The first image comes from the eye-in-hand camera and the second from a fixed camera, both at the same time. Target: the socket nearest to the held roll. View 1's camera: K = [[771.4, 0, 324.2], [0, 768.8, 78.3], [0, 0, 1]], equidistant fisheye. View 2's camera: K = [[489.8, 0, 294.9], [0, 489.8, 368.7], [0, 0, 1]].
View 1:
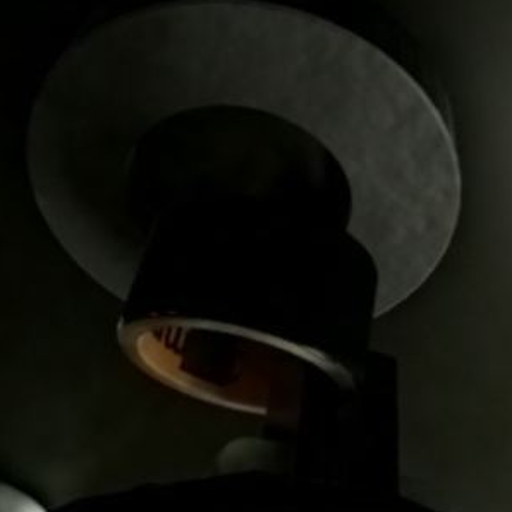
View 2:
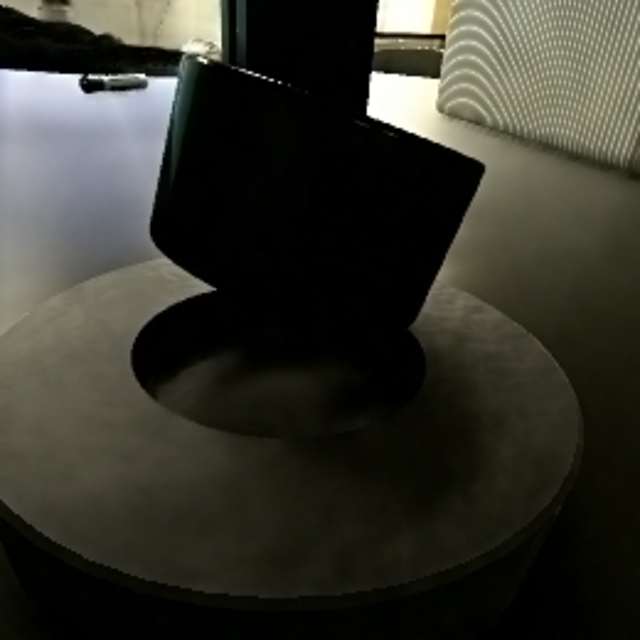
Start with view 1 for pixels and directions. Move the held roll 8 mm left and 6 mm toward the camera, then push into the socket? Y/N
No. Tilt the held roll's rear end 4 deg right and 16 deg toward the camera, pivoting on its leading end. Then make that move, and slide it straight in.
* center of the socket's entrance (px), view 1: x=235, y=201
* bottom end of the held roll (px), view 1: x=263, y=259
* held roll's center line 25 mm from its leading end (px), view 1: x=233, y=370
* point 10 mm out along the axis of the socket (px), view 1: x=228, y=233
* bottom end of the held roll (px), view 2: x=287, y=268
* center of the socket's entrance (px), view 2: x=280, y=342
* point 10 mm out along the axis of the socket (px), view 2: x=282, y=287
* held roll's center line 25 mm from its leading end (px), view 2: x=337, y=114
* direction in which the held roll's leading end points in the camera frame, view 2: [-0.31, 0.84, 0.44]
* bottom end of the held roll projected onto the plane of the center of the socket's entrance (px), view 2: x=285, y=316
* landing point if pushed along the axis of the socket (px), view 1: x=268, y=229

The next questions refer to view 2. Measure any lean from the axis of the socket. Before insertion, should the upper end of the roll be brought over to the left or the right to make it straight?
left

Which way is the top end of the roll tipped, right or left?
It's tipped right.
